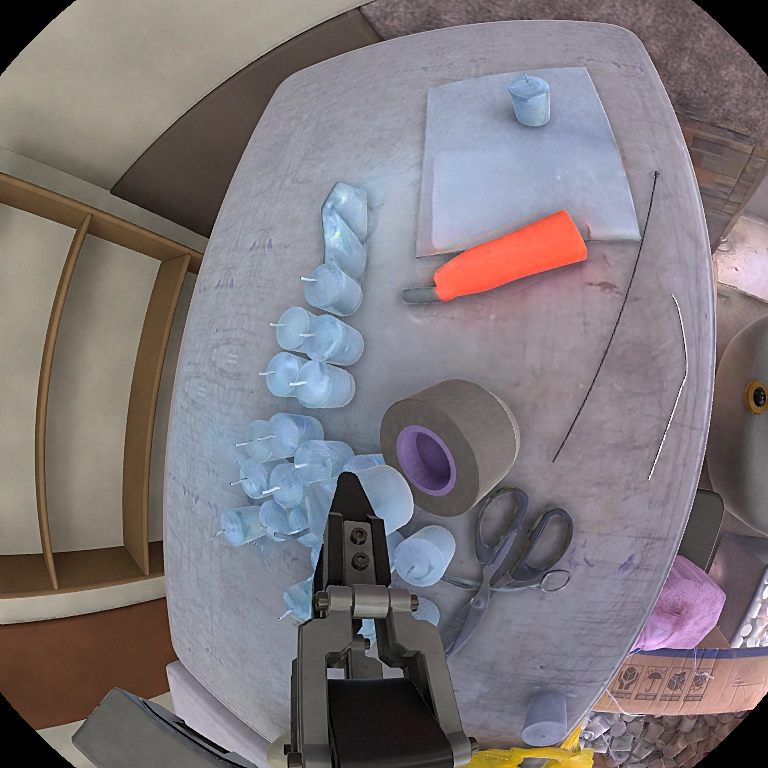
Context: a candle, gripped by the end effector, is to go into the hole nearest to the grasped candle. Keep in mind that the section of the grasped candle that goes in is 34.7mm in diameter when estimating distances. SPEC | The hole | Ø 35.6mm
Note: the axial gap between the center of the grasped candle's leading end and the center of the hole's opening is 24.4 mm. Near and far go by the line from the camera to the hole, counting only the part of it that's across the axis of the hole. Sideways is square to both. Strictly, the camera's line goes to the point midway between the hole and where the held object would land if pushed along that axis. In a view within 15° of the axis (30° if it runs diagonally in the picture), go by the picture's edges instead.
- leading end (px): (392, 494)
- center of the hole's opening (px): (424, 461)
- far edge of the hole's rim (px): (408, 472)
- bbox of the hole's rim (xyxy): [400, 431, 450, 490]
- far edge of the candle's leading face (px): (377, 503)
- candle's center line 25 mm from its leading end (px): (352, 511)
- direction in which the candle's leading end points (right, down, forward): [0.76, -0.13, 0.64]
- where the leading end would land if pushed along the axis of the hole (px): (423, 473)
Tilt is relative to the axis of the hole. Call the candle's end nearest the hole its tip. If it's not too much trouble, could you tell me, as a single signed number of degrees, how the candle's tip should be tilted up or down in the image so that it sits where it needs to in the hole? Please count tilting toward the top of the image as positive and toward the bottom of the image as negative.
+8°
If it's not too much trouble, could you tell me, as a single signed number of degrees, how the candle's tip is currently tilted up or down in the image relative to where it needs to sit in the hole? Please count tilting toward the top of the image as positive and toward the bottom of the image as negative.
-8°
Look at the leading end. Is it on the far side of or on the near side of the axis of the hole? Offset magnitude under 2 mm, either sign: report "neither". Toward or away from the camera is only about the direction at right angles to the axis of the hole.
far side
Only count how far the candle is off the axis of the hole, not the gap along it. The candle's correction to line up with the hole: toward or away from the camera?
Toward
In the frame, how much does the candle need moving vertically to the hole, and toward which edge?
5 mm, toward the top edge
